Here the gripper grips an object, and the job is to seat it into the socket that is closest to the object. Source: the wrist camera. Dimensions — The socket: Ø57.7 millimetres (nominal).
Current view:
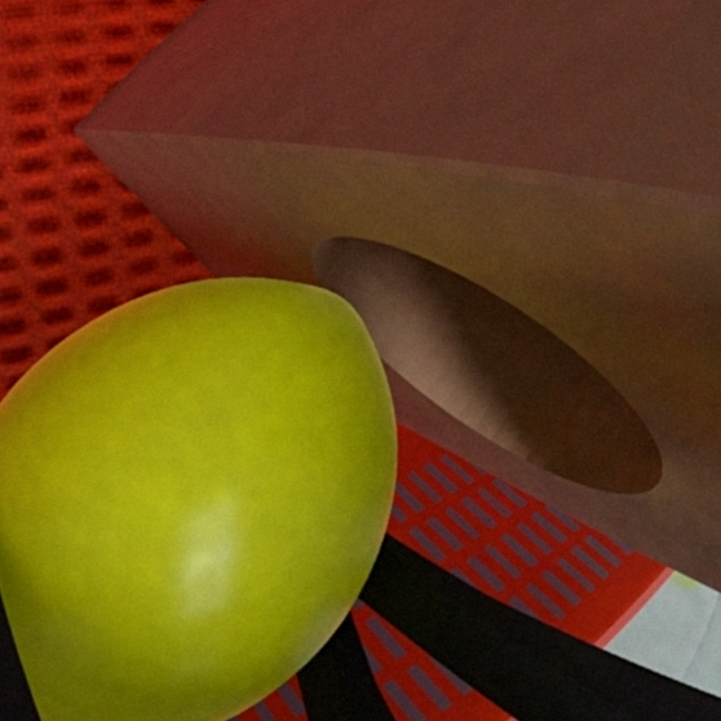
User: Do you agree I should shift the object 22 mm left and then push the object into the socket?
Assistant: Not yet. That move goes the wrong way. Move the object 22 mm right. Then push it straight in.
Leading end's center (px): (343, 300)
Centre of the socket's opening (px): (477, 379)
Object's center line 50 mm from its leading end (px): (117, 574)
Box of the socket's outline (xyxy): [313, 236, 662, 493]
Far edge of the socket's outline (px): (436, 403)
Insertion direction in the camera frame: [0.63, -0.74, 0.22]
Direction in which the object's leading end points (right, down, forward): [0.63, -0.75, 0.20]
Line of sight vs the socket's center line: 74.4 degrees
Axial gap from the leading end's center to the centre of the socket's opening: 2 mm
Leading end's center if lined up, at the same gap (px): (468, 392)
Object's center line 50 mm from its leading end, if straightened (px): (113, 575)
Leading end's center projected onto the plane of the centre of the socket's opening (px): (353, 289)
